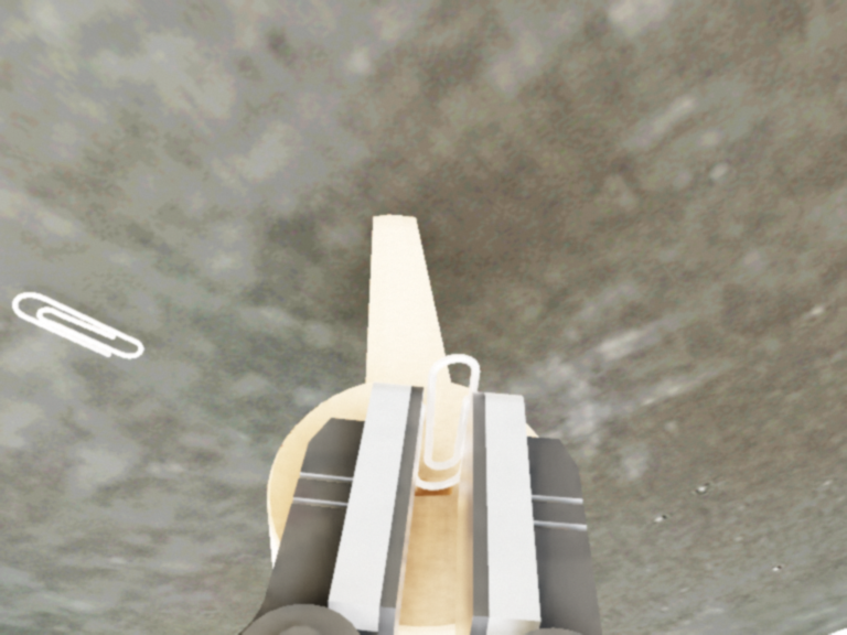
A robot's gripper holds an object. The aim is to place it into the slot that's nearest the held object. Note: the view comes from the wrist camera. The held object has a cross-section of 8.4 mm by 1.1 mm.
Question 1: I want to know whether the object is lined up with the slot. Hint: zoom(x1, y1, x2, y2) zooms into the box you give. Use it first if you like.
zoom(330, 370, 520, 560)
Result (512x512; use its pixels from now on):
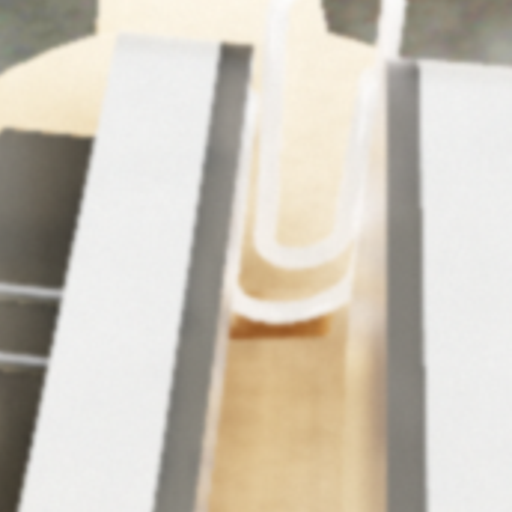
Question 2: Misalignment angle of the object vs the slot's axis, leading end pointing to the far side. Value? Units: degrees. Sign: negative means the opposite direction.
0
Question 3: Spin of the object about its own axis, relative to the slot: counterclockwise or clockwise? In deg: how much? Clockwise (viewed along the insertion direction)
counterclockwise, 5 degrees
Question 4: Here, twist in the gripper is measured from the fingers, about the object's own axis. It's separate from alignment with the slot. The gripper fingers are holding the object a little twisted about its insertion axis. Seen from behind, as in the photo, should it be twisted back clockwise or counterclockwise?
Clockwise
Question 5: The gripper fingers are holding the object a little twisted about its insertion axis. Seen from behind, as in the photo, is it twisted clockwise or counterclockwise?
Counterclockwise
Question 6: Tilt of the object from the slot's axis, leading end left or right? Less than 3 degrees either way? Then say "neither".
neither
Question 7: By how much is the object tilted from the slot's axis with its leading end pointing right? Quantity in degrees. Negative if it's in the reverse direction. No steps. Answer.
1
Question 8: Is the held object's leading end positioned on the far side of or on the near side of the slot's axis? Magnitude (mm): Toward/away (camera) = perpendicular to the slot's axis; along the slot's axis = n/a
near side, 0.3 mm
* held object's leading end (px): (289,317)
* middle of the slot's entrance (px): (238,314)
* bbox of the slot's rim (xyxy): [144, 289, 332, 340]
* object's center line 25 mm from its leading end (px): (324,20)
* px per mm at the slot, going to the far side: 15.0
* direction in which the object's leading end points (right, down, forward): [-0.06, 0.71, 0.70]
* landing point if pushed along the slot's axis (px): (288,326)
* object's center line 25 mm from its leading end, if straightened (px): (335,18)
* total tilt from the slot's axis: 1 degree
